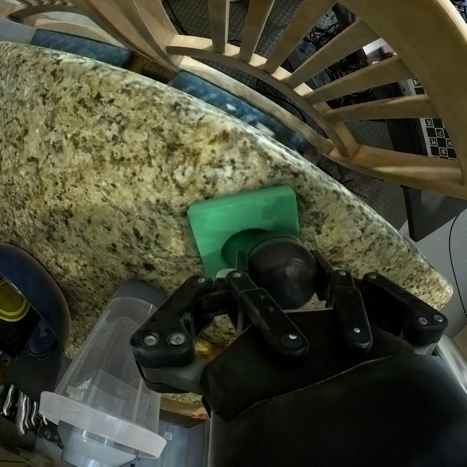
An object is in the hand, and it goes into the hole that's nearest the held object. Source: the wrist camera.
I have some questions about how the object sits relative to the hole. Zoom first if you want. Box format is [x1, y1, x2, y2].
[210, 150, 420, 360]
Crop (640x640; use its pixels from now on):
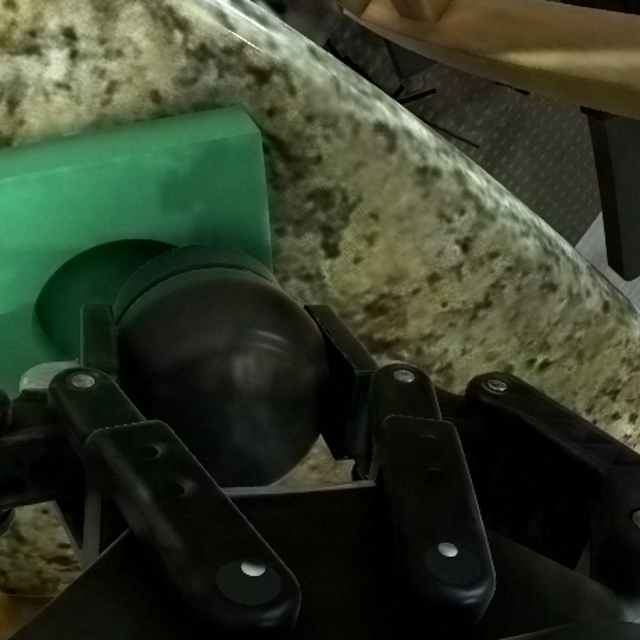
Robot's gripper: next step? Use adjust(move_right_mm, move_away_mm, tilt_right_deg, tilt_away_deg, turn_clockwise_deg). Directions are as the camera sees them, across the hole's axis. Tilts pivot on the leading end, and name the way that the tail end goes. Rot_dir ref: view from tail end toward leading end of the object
adjust(-17.0, -0.4, -1, 5, 0)
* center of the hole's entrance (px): [132, 330]
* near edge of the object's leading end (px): [184, 244]
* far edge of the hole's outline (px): [149, 406]
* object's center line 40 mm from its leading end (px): [227, 420]
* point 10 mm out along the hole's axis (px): [135, 352]
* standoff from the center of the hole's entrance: 4.4 mm
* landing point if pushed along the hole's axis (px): [196, 319]
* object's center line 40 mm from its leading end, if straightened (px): [225, 433]
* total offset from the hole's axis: 17.1 mm
